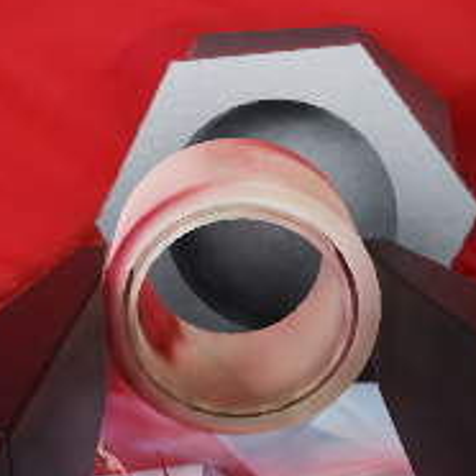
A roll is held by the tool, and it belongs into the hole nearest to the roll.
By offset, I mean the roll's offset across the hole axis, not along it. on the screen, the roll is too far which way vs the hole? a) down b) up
a

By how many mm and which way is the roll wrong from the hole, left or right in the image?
6.0 mm left

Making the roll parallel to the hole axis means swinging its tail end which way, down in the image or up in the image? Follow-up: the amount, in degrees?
up, 16 deg

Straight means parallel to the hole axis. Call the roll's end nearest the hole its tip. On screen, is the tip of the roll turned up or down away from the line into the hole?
up

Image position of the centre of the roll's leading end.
(232,252)

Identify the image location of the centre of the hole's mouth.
(276,216)

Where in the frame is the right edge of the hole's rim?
(400,220)

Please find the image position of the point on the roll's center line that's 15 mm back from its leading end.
(238,303)

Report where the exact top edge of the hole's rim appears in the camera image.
(275,98)

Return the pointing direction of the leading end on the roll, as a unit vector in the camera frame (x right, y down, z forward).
[0.07, -0.27, 0.96]

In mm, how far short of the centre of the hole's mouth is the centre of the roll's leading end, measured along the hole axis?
Unclear when looking along the axis: about 1 to 14 mm. A side view would help.

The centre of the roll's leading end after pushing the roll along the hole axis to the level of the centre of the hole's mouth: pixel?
(238,243)

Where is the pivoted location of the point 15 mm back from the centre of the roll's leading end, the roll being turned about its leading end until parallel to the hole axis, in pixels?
(219,272)
